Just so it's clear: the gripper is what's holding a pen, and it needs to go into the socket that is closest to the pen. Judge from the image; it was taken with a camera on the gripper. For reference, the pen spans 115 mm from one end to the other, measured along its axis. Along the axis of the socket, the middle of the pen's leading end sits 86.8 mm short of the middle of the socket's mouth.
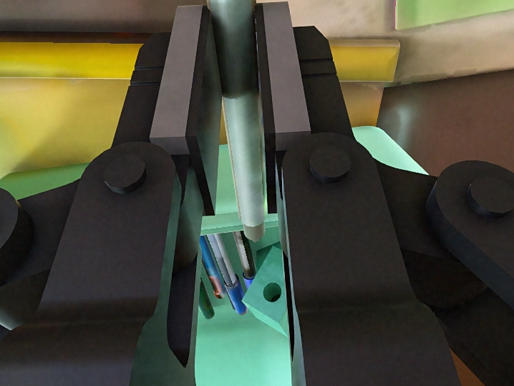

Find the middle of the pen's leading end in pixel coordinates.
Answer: (255, 240)
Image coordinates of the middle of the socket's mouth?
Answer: (272, 292)
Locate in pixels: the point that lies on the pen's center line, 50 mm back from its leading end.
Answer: (247, 156)
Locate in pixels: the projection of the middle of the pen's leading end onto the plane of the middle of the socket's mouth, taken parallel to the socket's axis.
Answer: (282, 296)
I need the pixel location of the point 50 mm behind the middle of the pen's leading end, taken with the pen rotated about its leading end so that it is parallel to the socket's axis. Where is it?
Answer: (224, 177)
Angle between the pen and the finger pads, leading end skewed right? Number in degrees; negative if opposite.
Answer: 0
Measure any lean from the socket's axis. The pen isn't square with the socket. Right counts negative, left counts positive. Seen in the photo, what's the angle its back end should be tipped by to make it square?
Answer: 7°
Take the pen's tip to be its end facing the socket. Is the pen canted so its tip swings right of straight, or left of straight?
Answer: Left
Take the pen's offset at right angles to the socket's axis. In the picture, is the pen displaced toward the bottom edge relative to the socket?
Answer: Yes
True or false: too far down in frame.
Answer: True
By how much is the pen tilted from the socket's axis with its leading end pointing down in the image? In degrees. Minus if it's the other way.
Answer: 7
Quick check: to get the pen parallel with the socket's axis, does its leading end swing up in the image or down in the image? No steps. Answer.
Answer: Up
